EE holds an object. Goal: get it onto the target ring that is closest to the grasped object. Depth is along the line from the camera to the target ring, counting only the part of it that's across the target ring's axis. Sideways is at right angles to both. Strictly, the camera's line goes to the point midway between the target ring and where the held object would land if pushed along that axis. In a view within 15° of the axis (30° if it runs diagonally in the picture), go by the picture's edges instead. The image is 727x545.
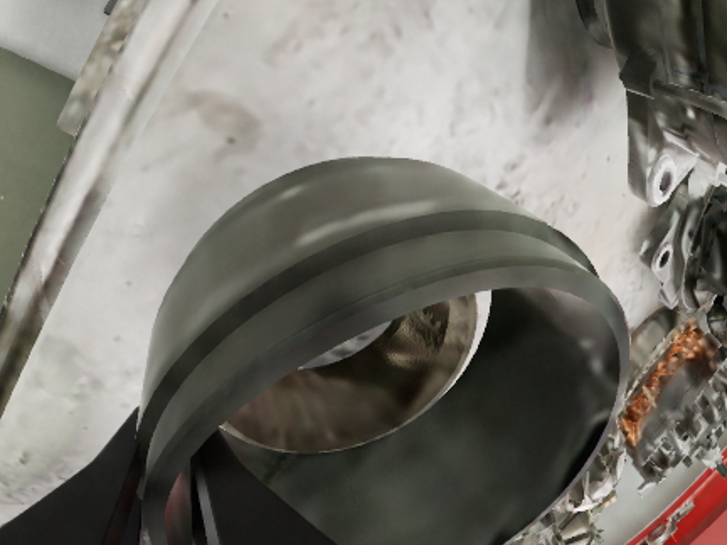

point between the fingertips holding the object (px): (170, 423)

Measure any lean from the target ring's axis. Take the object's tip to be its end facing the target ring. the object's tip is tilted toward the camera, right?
no

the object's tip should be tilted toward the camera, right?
yes
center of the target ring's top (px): (347, 367)
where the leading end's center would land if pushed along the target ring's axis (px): (335, 314)
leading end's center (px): (347, 340)
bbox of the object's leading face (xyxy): [162, 156, 501, 460]
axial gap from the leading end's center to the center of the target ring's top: 14.1 mm

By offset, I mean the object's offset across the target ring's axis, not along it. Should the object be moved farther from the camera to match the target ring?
Yes
